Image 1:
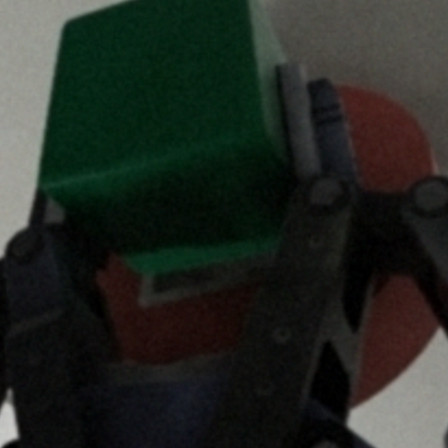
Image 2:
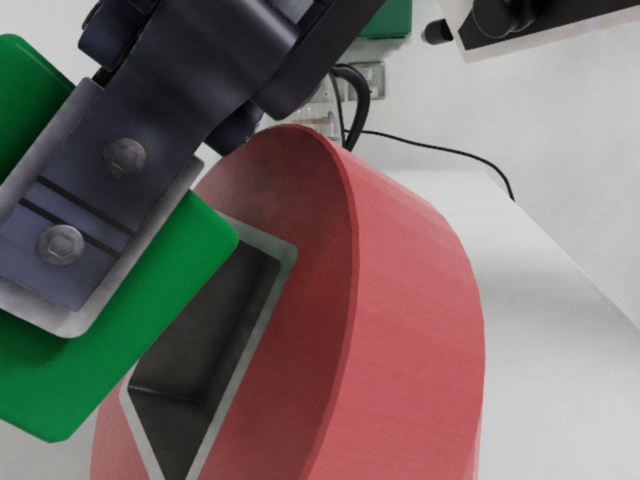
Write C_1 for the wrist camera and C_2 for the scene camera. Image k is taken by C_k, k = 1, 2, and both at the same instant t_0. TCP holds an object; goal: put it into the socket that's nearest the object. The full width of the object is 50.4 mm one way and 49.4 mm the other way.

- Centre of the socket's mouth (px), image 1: (239, 206)
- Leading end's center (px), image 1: (224, 179)
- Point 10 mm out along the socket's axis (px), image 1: (224, 183)
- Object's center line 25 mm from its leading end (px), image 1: (188, 130)
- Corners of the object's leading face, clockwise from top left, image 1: (144, 128), (298, 85), (326, 240), (140, 278)
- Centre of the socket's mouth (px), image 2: (191, 335)
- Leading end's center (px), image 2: (140, 303)
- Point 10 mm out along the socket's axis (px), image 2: (152, 324)
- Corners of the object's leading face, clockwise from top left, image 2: (191, 207), (247, 240), (59, 455), (61, 350)
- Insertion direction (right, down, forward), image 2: [0.76, 0.36, 0.55]
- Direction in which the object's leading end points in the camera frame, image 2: [0.63, 0.63, 0.45]
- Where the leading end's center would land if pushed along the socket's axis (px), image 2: (194, 320)
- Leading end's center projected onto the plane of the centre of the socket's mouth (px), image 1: (245, 212)
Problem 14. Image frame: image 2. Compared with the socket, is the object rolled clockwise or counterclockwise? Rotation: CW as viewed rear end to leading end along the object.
Clockwise
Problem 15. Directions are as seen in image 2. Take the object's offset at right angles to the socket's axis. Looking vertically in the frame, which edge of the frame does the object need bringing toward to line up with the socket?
The bottom edge
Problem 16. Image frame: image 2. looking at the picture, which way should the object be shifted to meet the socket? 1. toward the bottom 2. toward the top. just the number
1
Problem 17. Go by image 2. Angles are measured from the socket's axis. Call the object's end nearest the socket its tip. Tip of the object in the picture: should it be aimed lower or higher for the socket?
higher
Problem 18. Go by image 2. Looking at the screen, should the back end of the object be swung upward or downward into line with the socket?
downward
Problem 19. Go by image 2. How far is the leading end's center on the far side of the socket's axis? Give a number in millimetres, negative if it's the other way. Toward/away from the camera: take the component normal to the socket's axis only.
1
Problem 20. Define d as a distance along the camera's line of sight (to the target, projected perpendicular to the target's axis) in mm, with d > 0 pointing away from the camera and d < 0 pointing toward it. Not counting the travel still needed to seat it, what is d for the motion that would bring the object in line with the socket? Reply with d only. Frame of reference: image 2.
-1
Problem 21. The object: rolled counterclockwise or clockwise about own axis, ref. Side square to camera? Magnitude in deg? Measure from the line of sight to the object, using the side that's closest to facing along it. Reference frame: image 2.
9 deg clockwise
